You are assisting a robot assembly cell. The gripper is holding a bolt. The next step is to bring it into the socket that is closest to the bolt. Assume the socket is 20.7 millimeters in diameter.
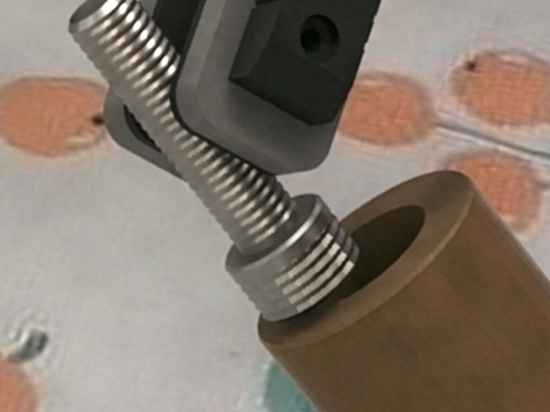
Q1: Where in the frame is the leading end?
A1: [314, 286]

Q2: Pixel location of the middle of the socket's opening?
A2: [362, 256]

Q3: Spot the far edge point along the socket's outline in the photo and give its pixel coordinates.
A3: [346, 237]

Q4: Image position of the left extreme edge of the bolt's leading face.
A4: [267, 322]

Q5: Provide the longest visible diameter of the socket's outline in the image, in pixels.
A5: 155 px

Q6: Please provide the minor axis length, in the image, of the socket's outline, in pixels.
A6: 51 px

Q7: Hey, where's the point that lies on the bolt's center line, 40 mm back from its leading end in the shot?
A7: [136, 59]

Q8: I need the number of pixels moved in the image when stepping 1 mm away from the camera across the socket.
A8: 2.5

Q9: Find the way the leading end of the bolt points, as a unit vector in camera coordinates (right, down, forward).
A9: [0.59, 0.74, 0.30]

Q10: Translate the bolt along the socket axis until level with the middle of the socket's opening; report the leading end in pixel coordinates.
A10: [321, 294]

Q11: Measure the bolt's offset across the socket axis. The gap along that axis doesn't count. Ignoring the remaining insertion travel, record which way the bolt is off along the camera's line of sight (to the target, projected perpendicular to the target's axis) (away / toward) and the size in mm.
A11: Toward, 1.8 mm

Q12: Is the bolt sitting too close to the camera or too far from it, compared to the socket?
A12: Too close
